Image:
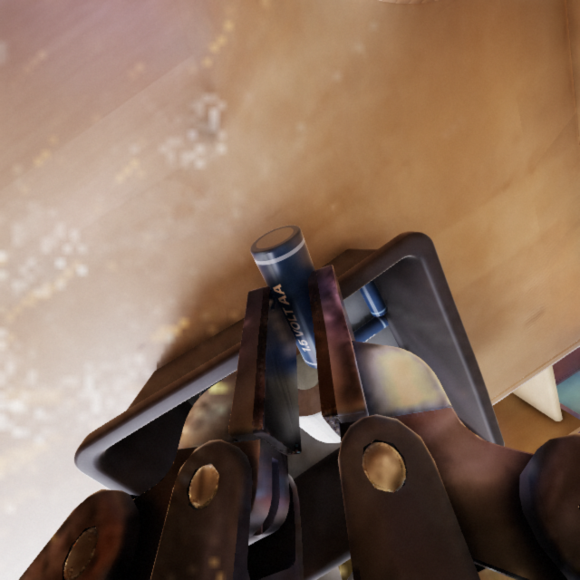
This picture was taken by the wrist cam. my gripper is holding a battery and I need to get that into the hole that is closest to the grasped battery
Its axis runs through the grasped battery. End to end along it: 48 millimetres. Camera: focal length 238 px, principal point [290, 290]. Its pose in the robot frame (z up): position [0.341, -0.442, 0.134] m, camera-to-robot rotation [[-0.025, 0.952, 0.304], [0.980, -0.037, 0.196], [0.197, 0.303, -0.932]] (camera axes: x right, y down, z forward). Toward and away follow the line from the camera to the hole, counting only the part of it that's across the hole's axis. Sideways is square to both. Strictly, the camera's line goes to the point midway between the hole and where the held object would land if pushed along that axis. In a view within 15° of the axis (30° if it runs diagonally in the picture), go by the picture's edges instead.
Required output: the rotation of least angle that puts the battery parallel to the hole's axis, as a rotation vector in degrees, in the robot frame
[0, 3, 8]

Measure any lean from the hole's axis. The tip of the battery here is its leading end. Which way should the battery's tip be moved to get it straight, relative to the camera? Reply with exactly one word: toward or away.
away

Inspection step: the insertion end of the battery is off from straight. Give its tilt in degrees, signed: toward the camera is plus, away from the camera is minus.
2°

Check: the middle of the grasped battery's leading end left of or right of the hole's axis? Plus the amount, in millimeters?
right, 8 mm

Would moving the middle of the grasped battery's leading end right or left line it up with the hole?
left

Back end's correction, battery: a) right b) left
b

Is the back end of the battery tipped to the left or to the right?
right
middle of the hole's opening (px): [306, 368]
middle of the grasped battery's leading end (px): [322, 353]
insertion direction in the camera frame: [0.46, 0.68, 0.58]
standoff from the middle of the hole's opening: 3 mm
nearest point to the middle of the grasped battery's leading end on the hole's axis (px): [302, 364]
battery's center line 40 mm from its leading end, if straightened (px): [266, 276]
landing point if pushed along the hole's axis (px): [326, 358]
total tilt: 9°
